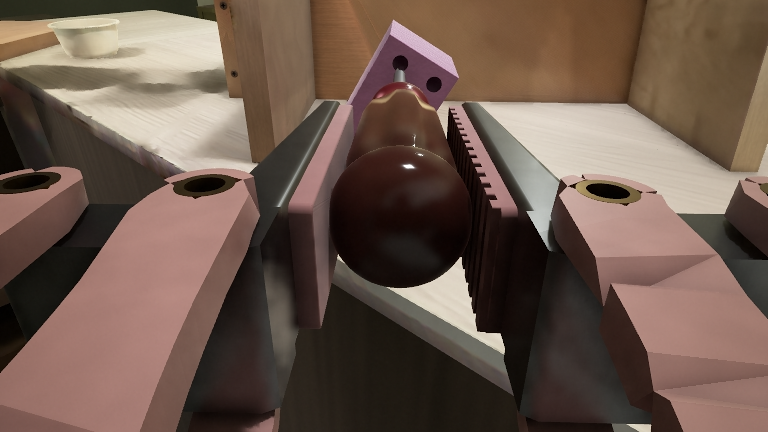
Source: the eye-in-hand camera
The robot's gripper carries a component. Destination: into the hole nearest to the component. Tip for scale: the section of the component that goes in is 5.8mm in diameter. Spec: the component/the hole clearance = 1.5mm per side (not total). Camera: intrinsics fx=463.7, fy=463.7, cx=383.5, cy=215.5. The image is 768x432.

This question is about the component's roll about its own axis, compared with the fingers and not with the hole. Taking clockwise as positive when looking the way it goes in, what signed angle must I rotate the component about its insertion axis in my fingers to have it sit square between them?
-22°
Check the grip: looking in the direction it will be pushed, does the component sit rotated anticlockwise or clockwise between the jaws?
It sits rotated clockwise between the jaws.
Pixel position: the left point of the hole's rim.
(392, 63)
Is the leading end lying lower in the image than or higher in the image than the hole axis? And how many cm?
Lower, 0.2 cm
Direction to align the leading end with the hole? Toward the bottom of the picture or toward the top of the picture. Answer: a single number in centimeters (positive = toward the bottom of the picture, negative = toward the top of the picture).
-0.2
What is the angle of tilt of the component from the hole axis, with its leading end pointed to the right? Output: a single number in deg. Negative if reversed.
-1
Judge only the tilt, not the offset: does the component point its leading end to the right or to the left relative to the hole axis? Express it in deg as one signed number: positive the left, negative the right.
1
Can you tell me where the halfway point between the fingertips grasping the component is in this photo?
(399, 147)
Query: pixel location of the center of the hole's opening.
(400, 63)
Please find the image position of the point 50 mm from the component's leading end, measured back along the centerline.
(399, 88)
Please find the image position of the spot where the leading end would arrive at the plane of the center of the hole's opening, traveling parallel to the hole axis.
(399, 67)
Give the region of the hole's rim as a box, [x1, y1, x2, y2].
[392, 55, 408, 71]
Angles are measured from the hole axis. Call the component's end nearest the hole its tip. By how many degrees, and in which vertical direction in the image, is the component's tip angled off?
6° down
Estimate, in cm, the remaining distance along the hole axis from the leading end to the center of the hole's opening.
Unclear from nearly end-on: roughly 0 to 2.2 cm. A side view would help.
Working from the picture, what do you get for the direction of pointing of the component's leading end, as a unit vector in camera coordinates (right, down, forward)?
[0.03, -0.41, 0.91]
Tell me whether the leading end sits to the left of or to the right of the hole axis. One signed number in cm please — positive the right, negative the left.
0.0
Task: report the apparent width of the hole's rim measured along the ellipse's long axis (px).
16 px
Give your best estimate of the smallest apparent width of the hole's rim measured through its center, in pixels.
16 px
